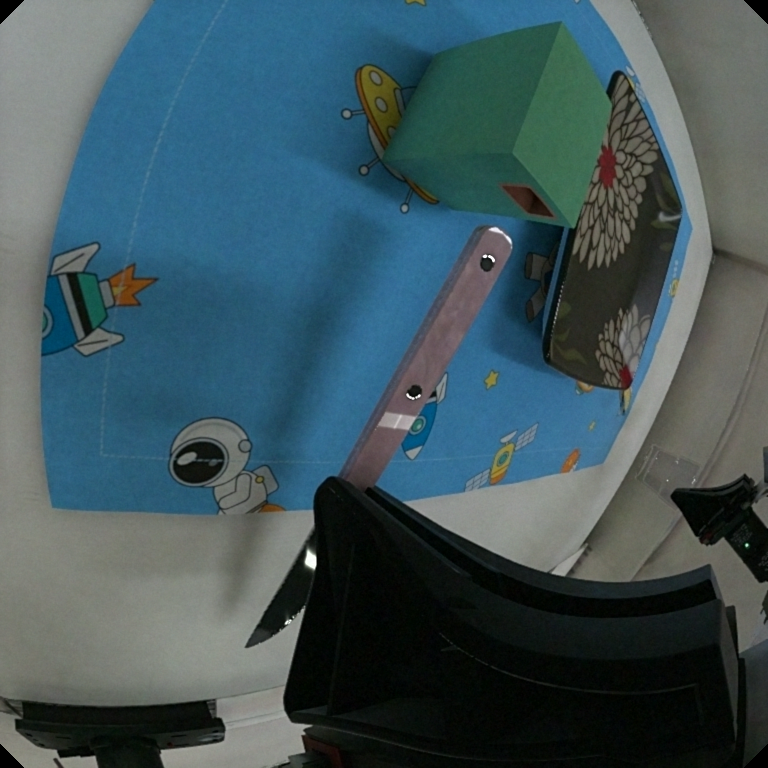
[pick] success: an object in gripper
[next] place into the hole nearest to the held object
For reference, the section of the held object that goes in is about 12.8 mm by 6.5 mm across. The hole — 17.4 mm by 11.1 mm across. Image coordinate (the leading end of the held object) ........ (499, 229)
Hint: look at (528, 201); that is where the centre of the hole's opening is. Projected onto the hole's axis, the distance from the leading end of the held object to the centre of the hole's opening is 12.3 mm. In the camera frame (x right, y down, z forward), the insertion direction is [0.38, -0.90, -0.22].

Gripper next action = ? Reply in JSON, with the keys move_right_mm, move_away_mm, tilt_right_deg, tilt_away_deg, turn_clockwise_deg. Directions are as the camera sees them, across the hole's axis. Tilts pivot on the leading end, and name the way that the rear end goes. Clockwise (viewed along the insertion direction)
{"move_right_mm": 5.4, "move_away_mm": -1.5, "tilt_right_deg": 6, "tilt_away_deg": -1, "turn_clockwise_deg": 13}
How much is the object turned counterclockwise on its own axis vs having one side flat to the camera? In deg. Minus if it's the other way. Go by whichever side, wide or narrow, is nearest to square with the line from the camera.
-34
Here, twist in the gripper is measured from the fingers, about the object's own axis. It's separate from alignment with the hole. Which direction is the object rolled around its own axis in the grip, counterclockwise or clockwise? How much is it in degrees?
6° counterclockwise
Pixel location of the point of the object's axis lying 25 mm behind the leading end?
(461, 297)
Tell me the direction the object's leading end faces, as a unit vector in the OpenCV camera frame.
[0.47, -0.85, -0.25]
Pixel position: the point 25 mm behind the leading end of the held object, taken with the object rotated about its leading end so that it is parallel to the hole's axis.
(468, 301)
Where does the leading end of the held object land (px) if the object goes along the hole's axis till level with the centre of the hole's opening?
(512, 196)
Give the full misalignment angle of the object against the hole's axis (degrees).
6
